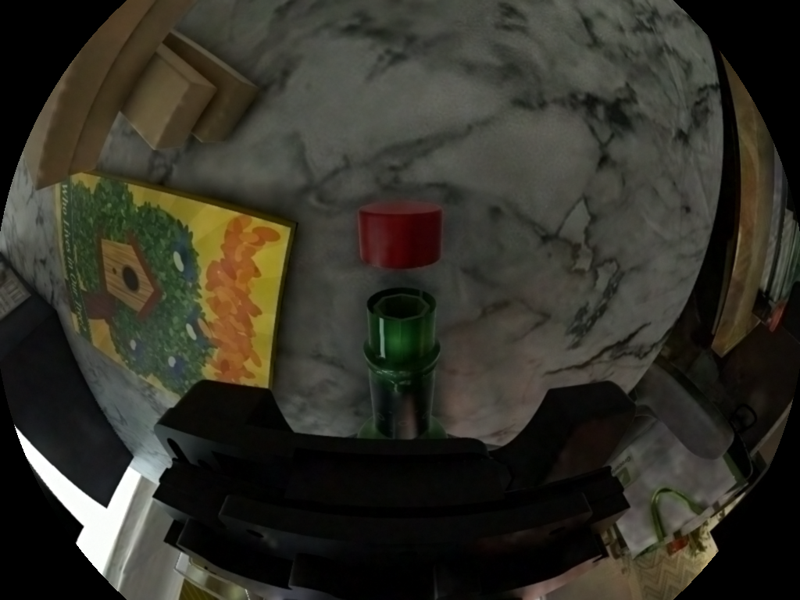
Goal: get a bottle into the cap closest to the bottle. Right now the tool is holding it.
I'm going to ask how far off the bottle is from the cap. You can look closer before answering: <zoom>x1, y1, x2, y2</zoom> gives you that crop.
<zoom>210, 180, 530, 500</zoom>
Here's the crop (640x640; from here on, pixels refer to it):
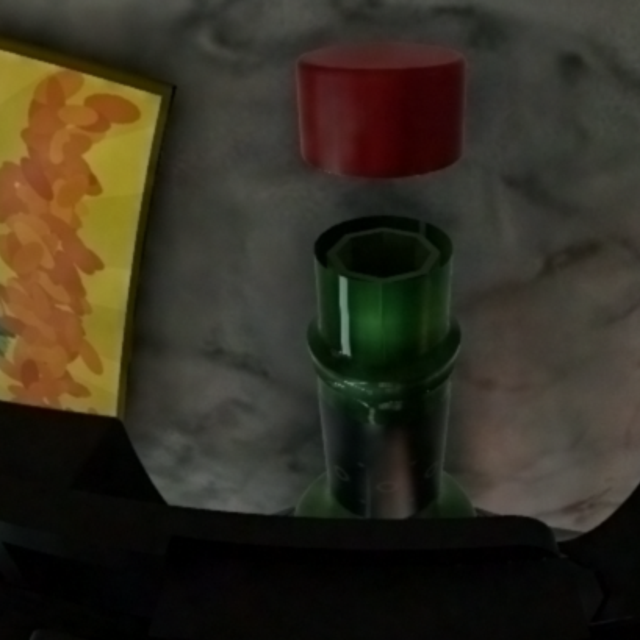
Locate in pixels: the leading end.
(383, 245)
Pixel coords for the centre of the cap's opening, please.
(382, 148)
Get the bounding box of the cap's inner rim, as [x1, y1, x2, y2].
[304, 125, 461, 177]
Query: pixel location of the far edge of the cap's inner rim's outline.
(382, 125)
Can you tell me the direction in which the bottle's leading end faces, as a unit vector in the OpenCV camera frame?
[-0.01, -0.88, -0.47]
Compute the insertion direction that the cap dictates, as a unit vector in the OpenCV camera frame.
[-0.01, -0.88, -0.48]
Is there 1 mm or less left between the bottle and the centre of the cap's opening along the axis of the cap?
no
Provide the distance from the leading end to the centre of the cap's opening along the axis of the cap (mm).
17.0 mm
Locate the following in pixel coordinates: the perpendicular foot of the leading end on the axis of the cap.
(383, 250)
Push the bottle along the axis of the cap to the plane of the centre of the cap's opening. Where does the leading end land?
(382, 144)
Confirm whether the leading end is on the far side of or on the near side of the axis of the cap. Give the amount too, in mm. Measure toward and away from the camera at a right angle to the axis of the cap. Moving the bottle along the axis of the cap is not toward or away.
far side, 1.6 mm
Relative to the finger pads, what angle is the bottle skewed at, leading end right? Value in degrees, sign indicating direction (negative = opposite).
-1
